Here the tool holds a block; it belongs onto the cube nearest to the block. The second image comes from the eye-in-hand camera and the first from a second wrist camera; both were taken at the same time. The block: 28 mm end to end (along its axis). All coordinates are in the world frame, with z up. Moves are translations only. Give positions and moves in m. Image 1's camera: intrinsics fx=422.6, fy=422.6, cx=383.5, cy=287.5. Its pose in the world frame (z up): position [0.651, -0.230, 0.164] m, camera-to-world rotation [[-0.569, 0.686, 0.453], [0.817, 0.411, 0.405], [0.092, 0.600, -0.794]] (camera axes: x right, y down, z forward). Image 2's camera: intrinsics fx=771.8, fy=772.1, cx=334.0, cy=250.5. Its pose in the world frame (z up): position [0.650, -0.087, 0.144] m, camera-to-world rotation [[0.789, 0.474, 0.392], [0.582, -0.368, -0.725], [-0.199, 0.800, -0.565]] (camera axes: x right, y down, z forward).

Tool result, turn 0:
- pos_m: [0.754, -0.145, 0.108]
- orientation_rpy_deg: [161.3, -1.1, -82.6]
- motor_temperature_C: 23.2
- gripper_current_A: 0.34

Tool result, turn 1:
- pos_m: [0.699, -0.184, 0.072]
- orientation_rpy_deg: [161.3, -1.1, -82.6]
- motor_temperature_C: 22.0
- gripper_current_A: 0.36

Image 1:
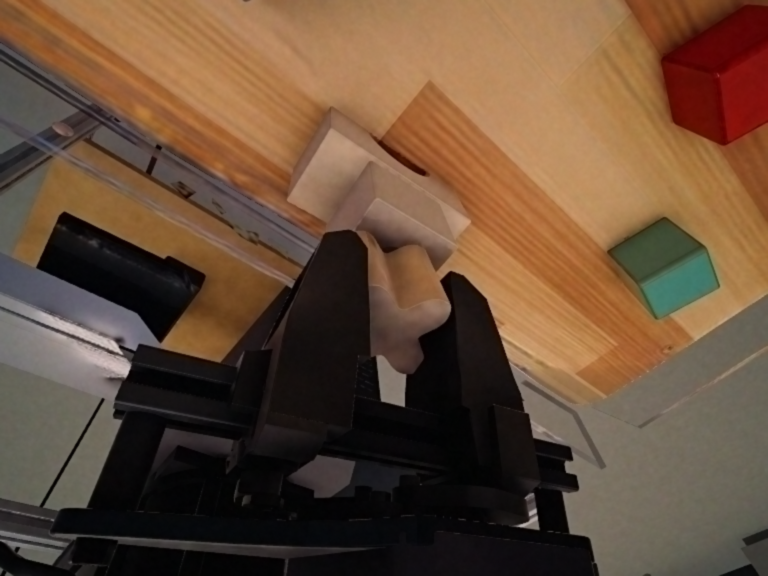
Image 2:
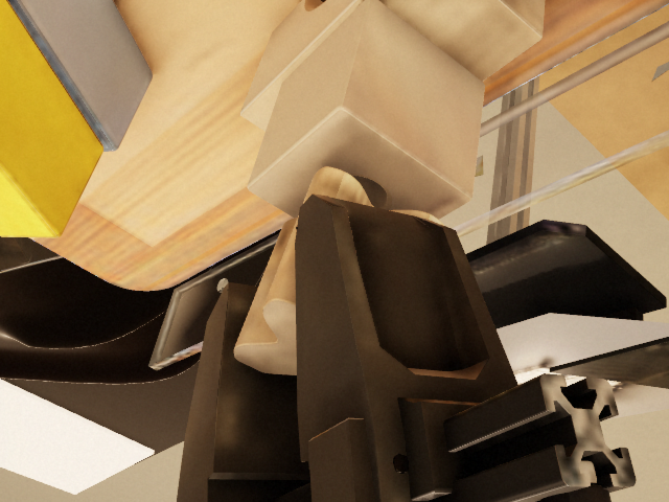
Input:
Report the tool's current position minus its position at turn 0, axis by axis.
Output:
[-0.055, -0.039, -0.036]
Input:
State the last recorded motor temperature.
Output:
22.0 C
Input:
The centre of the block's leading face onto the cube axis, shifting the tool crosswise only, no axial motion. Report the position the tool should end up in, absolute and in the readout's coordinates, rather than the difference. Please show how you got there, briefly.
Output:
Now at [0.699, -0.184, 0.072]
Move by [-0.004, 0.003, 0.000]
x: 0.699 - 0.004 = 0.695
y: -0.184 + 0.003 = -0.181
z: 0.072 + 0.000 = 0.072
So: [0.695, -0.181, 0.072]
